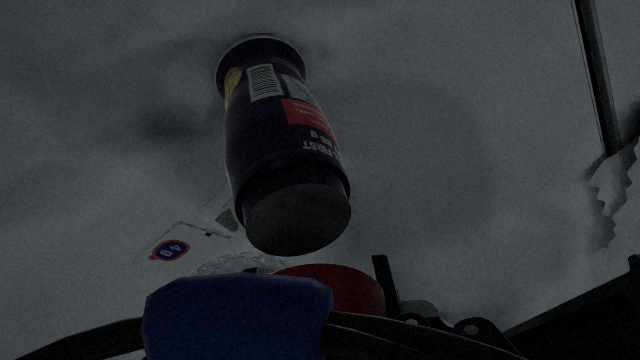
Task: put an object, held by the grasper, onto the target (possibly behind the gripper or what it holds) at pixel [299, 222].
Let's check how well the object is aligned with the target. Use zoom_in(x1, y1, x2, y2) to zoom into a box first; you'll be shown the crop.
zoom_in(230, 130, 460, 360)
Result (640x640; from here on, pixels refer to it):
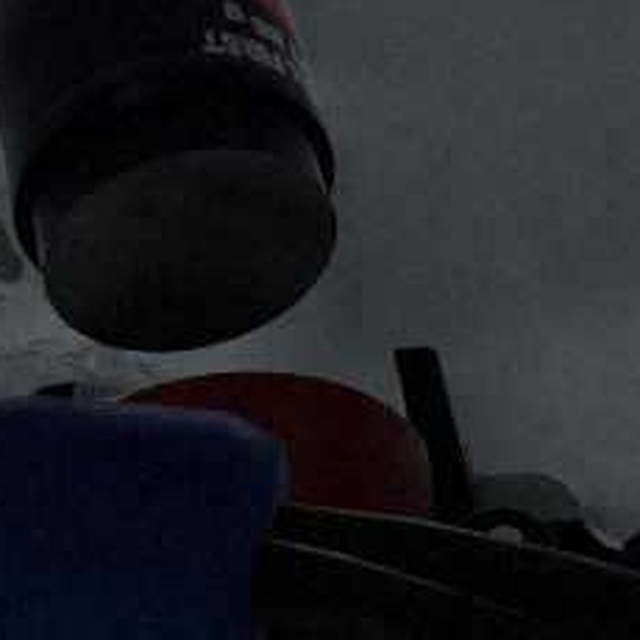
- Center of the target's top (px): [192, 258]
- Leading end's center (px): [238, 485]
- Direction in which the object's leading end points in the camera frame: [-0.06, -0.69, 0.72]
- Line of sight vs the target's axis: 50°
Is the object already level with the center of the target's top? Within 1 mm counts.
No
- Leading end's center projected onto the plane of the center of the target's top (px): [195, 314]
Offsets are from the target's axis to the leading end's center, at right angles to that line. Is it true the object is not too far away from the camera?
No
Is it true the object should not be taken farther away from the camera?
Yes
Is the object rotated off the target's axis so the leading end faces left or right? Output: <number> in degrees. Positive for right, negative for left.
+10
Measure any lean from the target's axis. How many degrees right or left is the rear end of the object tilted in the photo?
10° left.
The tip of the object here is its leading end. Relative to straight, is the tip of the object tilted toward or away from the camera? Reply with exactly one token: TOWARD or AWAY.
AWAY
